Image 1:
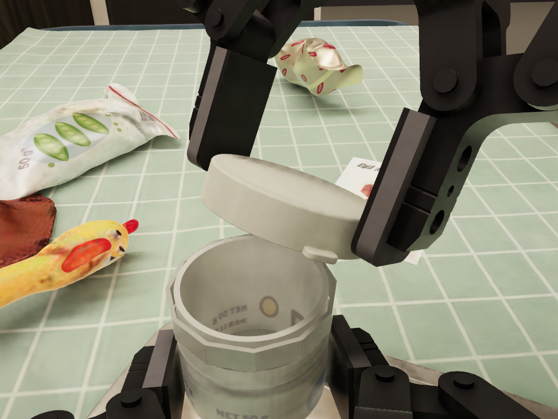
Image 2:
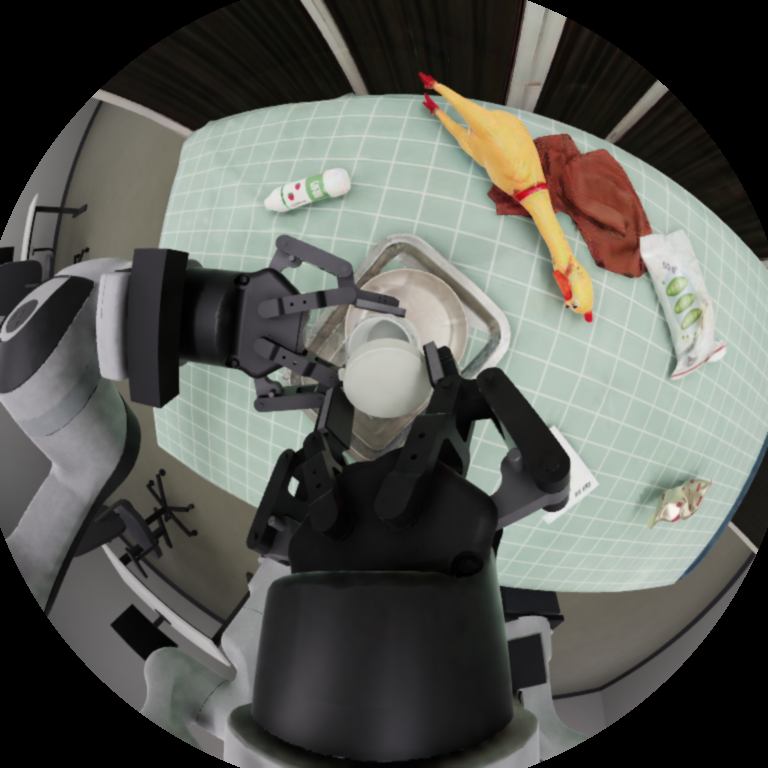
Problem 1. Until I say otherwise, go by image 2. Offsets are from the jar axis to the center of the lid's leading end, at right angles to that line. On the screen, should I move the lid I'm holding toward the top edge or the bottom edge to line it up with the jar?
top

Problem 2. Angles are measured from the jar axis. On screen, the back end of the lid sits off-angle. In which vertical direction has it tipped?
Down

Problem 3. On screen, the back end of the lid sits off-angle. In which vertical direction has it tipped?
Down

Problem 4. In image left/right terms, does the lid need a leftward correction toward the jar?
Yes

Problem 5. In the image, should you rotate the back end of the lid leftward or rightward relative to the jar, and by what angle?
Leftward, 12°
